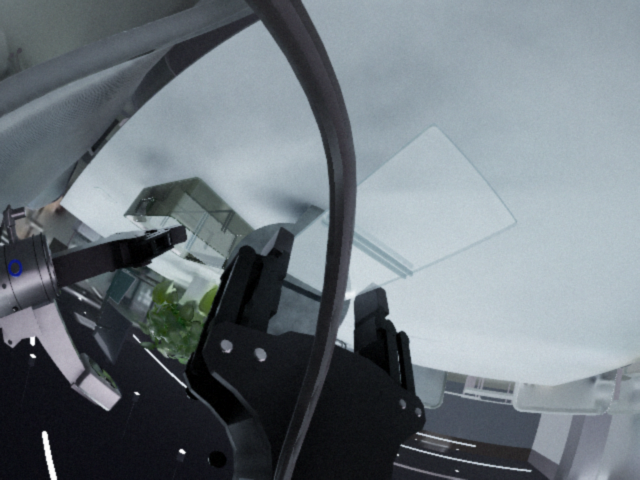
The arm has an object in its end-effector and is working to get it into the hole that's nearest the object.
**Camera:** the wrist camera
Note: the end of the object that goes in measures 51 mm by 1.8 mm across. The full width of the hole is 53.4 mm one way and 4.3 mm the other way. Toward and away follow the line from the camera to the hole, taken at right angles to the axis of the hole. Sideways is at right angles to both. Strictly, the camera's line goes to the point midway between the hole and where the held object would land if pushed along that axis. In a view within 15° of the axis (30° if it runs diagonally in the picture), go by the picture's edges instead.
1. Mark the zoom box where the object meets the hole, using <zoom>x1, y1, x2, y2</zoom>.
<zoom>180, 70, 500, 390</zoom>
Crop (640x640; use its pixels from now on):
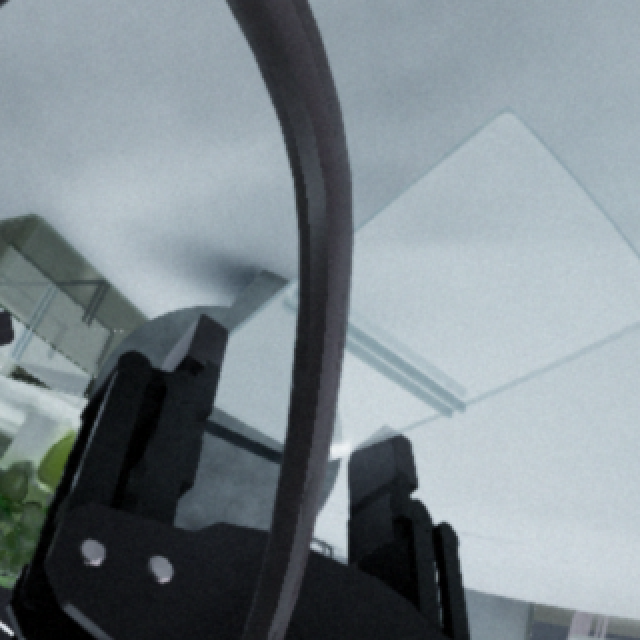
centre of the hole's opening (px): (220, 432)
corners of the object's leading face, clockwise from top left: (177, 378), (320, 459), (319, 464), (175, 384)
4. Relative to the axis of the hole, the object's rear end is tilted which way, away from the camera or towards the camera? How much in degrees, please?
away, 16°
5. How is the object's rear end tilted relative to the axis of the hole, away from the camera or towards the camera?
away
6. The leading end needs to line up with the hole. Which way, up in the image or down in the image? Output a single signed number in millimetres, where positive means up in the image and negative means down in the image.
2.5
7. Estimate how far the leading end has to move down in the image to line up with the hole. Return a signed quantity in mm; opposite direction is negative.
-2.5
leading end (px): (252, 424)
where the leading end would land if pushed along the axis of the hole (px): (223, 439)
